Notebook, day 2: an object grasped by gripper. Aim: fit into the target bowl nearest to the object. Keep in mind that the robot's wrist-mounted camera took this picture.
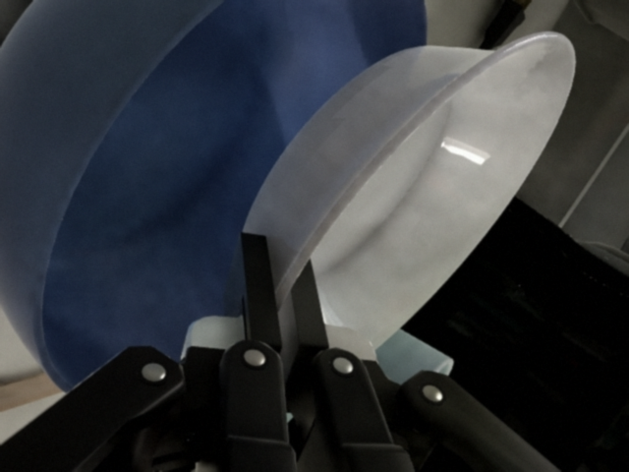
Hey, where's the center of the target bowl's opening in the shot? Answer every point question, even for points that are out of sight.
[267, 200]
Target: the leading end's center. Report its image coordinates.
[348, 176]
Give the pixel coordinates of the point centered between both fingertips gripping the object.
[263, 269]
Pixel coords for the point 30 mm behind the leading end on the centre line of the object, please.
[418, 234]
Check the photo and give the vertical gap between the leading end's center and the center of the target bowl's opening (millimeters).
18 mm
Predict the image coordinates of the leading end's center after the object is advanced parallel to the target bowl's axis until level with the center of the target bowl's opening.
[307, 148]
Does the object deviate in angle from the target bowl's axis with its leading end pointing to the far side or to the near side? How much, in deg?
Far side, 1°
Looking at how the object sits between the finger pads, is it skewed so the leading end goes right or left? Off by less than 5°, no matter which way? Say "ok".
Left
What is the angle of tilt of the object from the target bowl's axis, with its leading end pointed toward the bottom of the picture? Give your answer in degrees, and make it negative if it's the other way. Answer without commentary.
-5
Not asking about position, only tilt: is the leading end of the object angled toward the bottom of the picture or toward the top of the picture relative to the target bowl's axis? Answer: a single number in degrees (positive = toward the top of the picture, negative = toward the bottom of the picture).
5
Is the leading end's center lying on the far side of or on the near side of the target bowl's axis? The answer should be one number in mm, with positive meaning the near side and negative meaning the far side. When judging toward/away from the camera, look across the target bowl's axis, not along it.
-3
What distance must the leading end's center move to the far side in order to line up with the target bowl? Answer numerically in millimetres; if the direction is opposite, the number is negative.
-3
